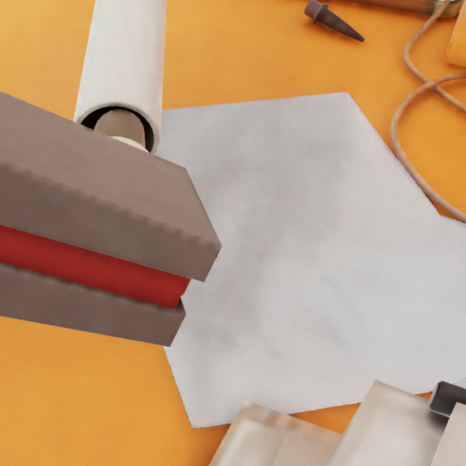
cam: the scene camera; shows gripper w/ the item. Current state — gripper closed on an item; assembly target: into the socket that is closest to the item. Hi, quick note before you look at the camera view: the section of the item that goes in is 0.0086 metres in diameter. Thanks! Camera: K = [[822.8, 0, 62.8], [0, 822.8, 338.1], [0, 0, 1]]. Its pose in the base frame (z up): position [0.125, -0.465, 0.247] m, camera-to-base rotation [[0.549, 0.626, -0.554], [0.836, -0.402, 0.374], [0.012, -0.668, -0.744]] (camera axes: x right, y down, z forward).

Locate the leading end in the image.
[119, 133]
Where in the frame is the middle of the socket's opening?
[115, 140]
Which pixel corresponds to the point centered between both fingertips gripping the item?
[156, 246]
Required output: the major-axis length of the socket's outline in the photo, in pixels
77 px
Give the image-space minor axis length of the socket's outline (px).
64 px
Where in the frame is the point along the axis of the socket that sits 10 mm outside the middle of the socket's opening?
[110, 177]
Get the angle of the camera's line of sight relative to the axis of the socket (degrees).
36.0 degrees
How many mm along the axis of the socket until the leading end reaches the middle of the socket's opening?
3 mm
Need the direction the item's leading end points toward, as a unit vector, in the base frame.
[-0.75, 0.61, -0.25]
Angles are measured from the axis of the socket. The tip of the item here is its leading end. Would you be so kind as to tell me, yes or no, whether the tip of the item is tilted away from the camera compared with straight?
Yes
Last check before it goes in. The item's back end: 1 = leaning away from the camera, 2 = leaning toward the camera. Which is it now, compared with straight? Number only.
2
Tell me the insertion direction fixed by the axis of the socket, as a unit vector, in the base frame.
[-0.77, 0.64, 0.03]
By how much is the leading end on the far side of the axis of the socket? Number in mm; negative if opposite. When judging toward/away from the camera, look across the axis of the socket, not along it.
-3
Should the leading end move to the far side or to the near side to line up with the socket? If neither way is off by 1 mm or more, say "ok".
Far side
